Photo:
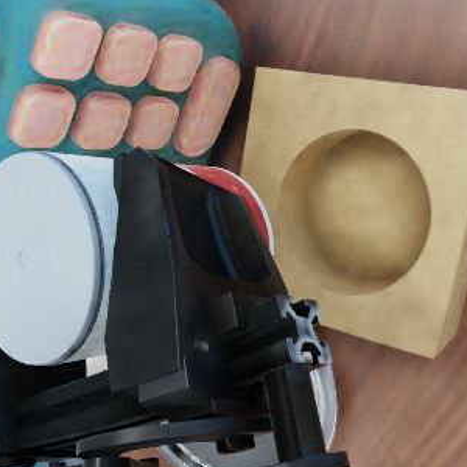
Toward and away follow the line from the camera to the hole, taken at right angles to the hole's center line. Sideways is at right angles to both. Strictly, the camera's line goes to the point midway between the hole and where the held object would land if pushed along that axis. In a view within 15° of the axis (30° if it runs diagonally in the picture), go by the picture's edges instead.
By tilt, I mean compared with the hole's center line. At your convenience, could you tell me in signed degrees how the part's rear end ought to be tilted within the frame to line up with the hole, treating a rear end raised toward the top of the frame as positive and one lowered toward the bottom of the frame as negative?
-4°
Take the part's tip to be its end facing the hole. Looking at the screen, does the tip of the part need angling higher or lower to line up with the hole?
Higher
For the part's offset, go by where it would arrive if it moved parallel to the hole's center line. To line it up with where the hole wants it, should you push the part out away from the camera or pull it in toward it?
Pull in
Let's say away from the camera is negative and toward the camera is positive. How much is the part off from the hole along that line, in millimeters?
-27.0 mm
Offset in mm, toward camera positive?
-27.0 mm
